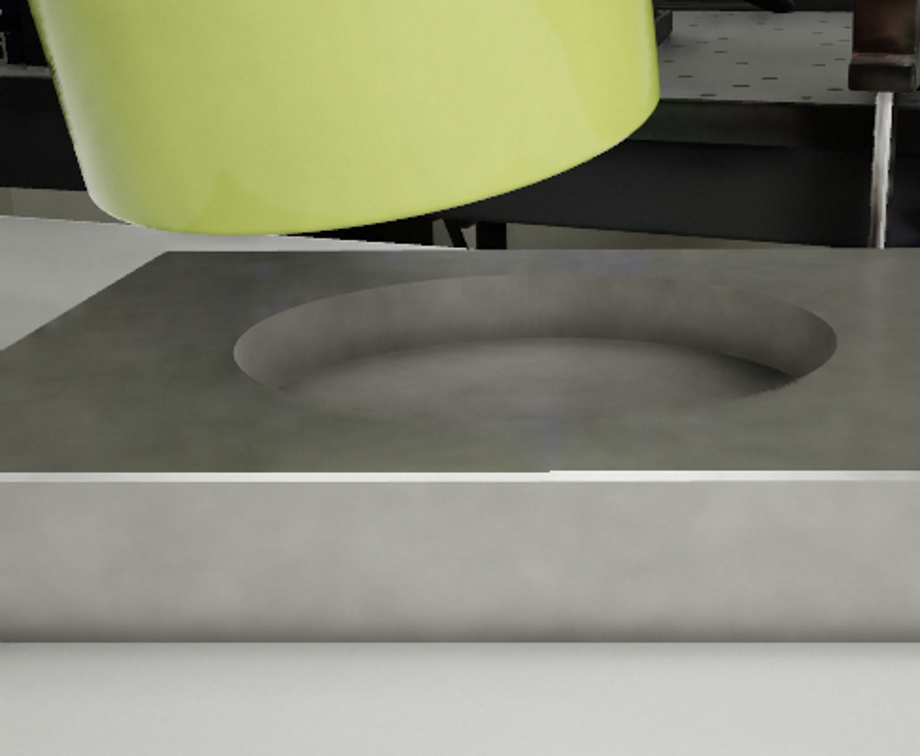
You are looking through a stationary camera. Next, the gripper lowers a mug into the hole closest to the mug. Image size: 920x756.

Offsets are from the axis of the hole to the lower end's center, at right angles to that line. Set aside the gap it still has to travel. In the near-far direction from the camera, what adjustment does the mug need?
Move it nearer the camera.
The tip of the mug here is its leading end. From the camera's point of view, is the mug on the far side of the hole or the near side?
The far side
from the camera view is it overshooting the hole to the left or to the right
to the left
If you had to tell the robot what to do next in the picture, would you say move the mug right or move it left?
I'd say move it right.
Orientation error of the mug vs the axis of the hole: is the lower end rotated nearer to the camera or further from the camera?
Further
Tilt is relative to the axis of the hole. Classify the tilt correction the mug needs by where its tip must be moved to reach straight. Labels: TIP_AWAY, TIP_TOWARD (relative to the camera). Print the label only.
TIP_TOWARD
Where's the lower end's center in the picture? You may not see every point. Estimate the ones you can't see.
(379, 128)
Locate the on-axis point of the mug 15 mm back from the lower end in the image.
(358, 27)
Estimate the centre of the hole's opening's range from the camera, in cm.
20.9 cm
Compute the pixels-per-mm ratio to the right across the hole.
6.9
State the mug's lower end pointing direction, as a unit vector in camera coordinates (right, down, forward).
[0.13, 0.88, 0.45]
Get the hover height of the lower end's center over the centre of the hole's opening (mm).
28.4 mm
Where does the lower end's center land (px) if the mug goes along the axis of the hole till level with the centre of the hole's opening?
(388, 316)
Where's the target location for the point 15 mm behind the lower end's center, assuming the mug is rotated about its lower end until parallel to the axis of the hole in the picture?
(374, 23)
